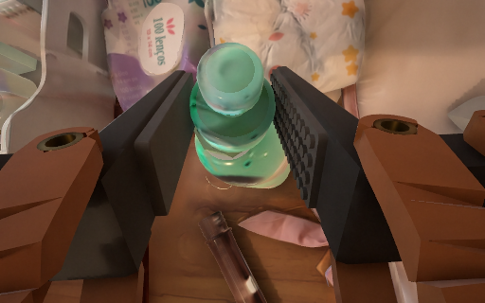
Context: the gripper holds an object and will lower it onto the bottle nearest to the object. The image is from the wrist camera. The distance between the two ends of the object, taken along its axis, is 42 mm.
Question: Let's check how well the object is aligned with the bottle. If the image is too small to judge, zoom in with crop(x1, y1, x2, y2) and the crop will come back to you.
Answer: crop(150, 0, 340, 190)
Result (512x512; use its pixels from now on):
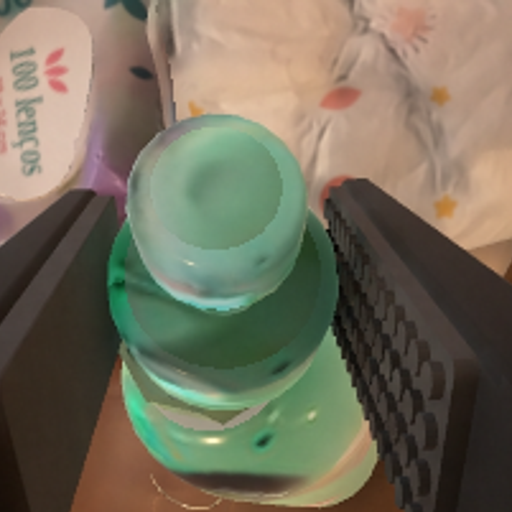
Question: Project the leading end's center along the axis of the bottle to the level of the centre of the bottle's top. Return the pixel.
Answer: [233, 320]
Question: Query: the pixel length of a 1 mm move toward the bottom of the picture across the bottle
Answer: 5.5
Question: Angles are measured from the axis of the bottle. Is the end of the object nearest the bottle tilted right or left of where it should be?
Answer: left
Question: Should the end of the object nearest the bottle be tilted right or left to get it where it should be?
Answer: right
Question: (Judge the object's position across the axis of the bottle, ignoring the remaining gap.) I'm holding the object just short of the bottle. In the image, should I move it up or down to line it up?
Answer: down
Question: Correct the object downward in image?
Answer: Yes
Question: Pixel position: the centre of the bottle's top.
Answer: [191, 335]
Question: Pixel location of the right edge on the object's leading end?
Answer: [325, 312]
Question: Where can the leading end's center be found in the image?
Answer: [225, 312]
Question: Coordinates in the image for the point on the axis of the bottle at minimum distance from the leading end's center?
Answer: [182, 327]
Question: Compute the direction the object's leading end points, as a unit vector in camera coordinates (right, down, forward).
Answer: [-0.01, 0.16, 0.99]
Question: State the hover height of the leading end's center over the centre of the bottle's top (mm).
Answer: 4.9
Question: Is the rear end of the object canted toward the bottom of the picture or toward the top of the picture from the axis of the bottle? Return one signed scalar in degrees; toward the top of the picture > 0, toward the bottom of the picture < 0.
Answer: 0
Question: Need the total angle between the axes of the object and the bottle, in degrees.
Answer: 14
